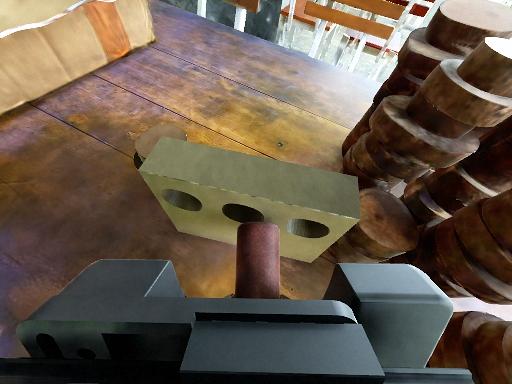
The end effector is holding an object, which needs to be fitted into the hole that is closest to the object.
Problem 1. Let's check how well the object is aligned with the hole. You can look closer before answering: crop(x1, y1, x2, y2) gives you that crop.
crop(180, 180, 330, 330)
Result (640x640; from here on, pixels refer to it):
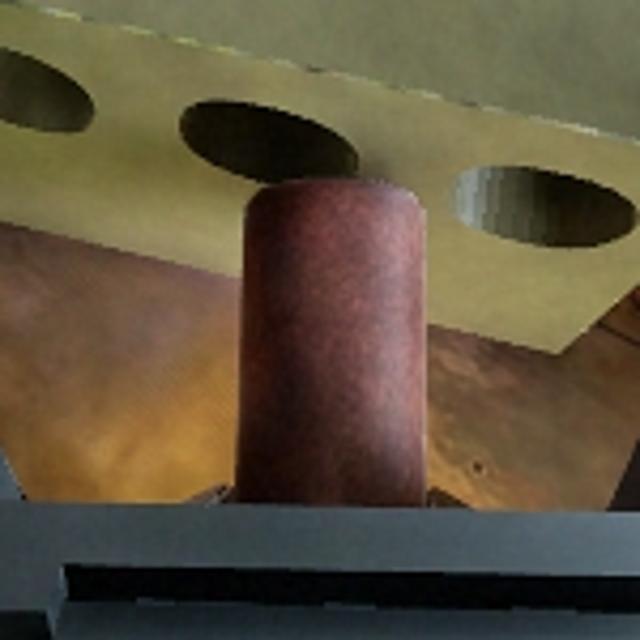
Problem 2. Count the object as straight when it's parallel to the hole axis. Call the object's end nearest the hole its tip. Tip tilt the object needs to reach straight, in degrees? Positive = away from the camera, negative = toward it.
+11°
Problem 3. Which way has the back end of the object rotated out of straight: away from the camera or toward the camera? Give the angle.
Away from the camera, 11°
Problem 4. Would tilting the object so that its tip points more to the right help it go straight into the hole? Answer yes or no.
yes
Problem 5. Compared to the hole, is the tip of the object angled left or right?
Left.
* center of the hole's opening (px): [268, 148]
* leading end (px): [333, 189]
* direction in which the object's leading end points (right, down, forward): [0.02, -0.93, 0.36]
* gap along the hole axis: 5.5 mm
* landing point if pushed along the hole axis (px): [339, 163]
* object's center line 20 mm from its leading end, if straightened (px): [309, 294]
